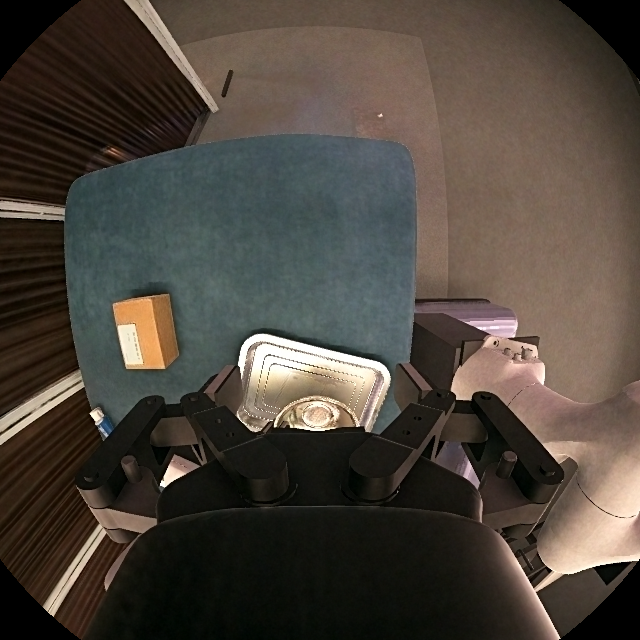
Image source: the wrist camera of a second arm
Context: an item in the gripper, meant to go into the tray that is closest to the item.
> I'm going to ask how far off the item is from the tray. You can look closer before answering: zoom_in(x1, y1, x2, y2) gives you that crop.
zoom_in(160, 250, 450, 540)
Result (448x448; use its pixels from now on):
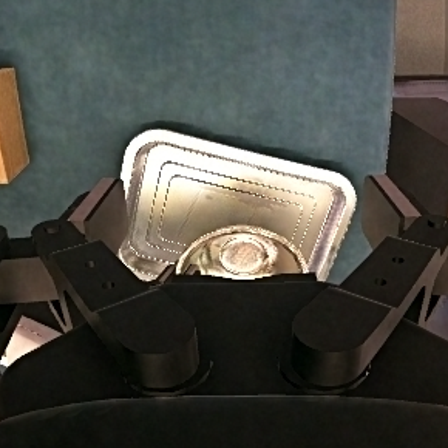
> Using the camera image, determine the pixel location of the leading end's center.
(243, 256)
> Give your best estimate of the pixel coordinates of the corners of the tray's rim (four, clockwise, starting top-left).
(140, 135), (352, 187), (304, 305), (115, 264)
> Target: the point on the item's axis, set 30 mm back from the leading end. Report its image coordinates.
(242, 273)
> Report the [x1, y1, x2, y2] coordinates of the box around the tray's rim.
[115, 135, 352, 305]
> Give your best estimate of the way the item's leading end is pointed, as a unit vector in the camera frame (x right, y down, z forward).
[0.01, -0.30, 0.95]
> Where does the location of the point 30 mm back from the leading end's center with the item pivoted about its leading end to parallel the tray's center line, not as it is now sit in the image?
(243, 271)
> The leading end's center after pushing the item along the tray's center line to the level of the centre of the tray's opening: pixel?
(242, 249)
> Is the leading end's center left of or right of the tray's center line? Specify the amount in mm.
Right, 14.3 mm
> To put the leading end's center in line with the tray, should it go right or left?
Left
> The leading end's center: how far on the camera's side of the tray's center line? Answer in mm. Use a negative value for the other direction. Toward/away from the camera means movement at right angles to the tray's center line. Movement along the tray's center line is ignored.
-22.8
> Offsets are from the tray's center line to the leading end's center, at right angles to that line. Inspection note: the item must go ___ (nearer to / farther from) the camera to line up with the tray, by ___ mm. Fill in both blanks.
Nearer to, 22.8 mm
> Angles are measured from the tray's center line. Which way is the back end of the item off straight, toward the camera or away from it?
Away from the camera, by 5°.
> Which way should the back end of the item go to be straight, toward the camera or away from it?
Toward the camera, by 5°.
